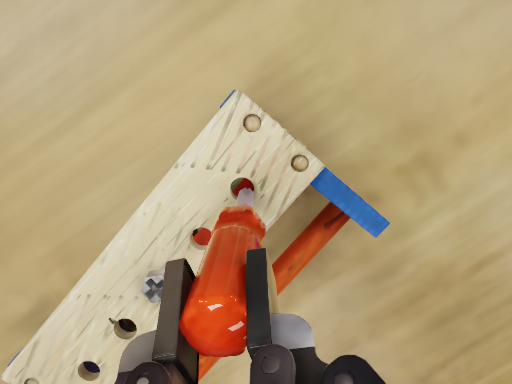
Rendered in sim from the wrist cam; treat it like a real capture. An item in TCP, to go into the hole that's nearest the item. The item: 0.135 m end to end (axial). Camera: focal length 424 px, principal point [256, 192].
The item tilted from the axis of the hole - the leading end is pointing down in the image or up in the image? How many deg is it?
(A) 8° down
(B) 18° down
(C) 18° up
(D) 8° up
D
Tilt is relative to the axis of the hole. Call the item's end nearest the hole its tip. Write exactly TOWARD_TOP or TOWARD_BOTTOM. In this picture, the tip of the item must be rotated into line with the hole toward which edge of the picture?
TOWARD_BOTTOM
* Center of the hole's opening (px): [242, 189]
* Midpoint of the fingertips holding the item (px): [223, 271]
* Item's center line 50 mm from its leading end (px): [240, 223]
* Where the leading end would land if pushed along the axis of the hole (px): [247, 190]
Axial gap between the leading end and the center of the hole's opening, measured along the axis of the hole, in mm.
Unclear when looking along the axis: roughly 0 to 6 mm. A look from the side would help.
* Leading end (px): [247, 190]
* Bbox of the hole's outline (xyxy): [230, 177, 253, 201]
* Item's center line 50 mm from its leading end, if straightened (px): [244, 210]
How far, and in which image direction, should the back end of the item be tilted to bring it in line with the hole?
2° to the right
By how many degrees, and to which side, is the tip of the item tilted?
2° to the right
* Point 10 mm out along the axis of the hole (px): [241, 192]
